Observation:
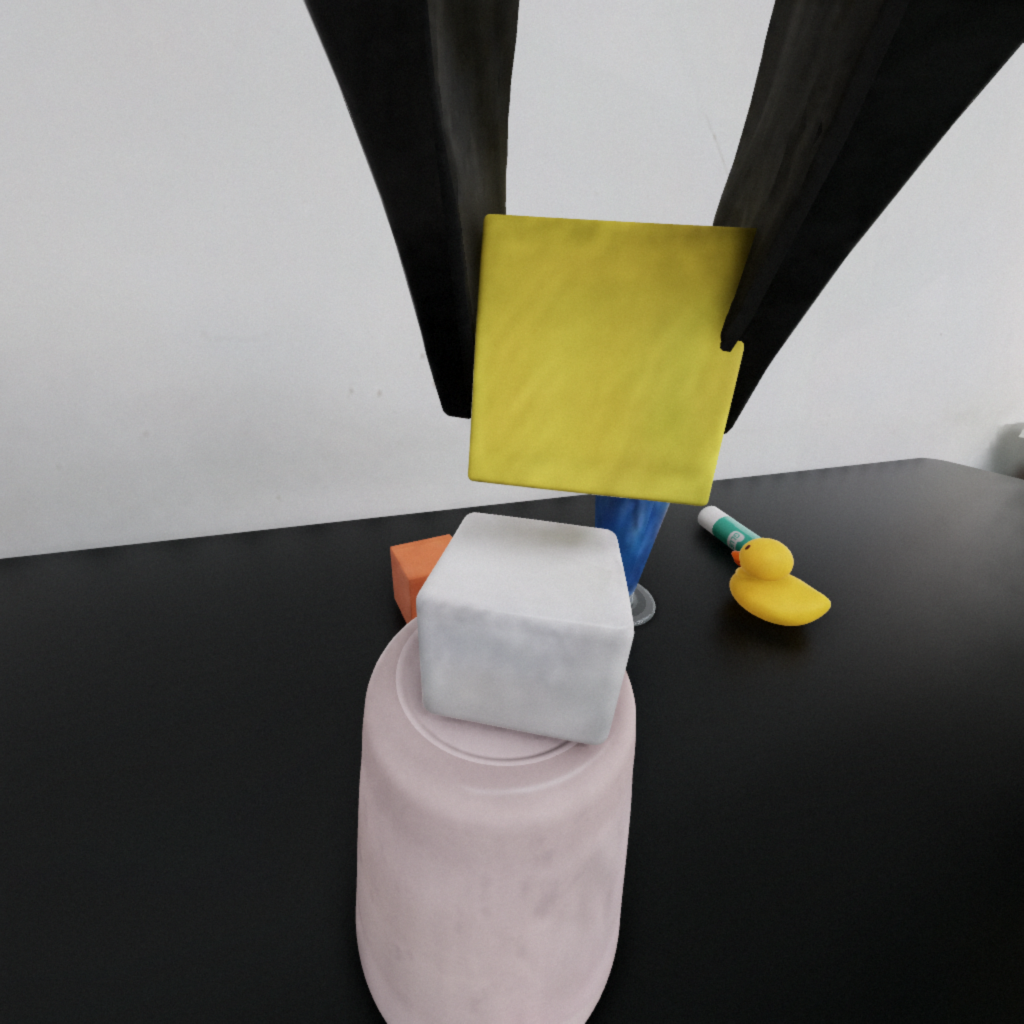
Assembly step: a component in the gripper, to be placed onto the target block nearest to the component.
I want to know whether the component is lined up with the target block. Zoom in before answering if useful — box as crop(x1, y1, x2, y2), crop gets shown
crop(310, 80, 920, 690)
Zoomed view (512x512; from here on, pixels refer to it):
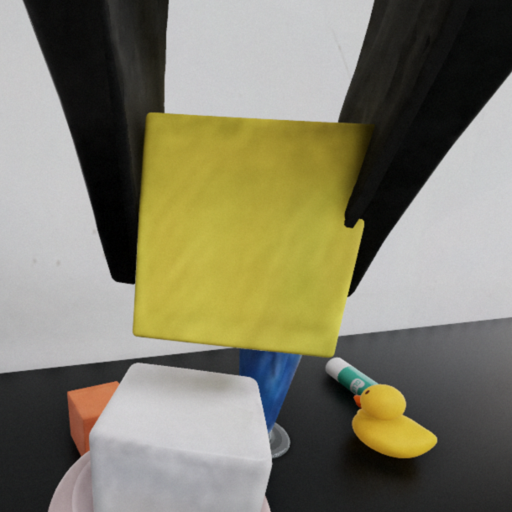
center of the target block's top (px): (187, 397)
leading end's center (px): (226, 333)
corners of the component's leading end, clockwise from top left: (130, 337), (160, 316), (288, 330), (337, 361)
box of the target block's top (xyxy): [87, 359, 273, 458]
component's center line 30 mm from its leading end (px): (247, 181)
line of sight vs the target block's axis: 58.9°
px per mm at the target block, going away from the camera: 2.4
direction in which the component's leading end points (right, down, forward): [-0.10, 0.96, 0.25]
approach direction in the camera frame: [-0.06, 0.90, 0.43]
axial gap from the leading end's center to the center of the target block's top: 12.8 mm
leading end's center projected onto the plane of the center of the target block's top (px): (219, 384)

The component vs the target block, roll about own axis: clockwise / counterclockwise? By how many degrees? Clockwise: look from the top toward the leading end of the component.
counterclockwise, 1.4°

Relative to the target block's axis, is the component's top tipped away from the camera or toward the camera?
away

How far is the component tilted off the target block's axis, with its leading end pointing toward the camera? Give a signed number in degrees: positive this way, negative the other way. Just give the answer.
+11.2

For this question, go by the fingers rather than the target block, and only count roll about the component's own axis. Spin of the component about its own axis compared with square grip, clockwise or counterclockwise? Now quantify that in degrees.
counterclockwise, 1.2°

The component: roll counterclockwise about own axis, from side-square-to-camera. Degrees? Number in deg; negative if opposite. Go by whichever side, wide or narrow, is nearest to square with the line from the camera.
+3.6

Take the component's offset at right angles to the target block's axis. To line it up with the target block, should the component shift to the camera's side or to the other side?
the camera's side

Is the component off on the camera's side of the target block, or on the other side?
the other side

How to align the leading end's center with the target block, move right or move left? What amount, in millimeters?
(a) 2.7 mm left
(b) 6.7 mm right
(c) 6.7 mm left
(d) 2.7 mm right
c
